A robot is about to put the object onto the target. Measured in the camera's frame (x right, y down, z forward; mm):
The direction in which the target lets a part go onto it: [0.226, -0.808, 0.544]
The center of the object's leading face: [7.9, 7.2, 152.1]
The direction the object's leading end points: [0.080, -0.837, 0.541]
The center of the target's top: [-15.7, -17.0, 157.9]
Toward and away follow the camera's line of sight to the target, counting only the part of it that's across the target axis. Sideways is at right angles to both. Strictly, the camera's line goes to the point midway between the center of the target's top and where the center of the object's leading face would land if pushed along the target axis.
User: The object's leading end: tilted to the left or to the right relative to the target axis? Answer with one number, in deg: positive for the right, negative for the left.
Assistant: -8.6
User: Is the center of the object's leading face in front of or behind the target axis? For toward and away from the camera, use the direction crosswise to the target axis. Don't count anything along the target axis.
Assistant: behind
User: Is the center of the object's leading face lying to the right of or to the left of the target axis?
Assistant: right
